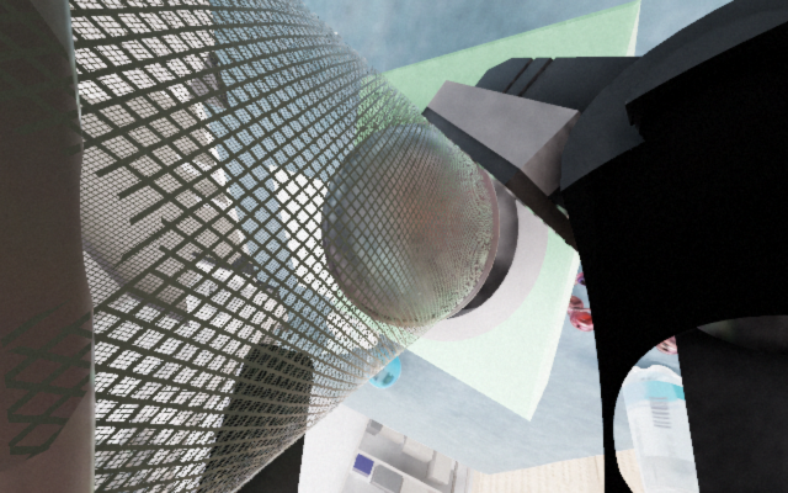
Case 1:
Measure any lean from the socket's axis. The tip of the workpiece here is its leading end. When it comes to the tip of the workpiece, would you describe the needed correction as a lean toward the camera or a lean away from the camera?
Toward
